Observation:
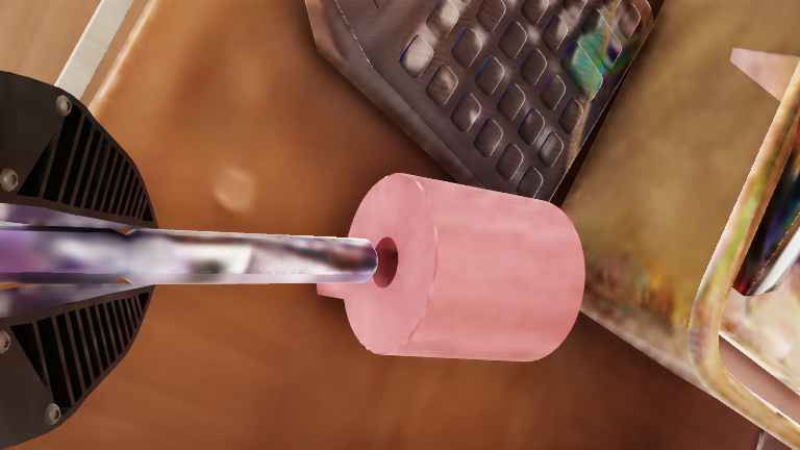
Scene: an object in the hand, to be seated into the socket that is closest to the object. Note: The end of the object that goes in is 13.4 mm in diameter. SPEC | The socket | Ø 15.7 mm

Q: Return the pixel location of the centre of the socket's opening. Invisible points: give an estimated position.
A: (384, 262)
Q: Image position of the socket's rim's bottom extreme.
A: (381, 288)
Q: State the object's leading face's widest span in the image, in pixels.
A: 37
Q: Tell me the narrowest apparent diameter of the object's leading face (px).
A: 19
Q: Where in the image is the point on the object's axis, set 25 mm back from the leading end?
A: (293, 259)
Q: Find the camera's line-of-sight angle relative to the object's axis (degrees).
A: 60
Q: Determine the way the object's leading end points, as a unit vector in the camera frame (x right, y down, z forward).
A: [0.84, 0.04, 0.53]
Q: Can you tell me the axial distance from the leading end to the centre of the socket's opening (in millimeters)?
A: 6.9
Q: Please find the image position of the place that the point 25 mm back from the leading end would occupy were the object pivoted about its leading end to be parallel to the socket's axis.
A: (293, 251)
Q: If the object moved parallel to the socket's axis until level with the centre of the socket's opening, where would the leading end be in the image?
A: (390, 263)
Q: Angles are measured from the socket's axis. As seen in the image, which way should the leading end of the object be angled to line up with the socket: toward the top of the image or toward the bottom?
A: bottom
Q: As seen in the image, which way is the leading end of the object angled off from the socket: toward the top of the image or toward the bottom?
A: top
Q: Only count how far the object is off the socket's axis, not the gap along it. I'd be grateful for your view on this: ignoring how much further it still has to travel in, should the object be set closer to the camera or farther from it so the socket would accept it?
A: farther
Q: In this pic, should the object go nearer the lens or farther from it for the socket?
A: Farther
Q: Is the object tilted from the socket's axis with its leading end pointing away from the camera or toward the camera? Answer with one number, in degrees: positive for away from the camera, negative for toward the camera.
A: 1
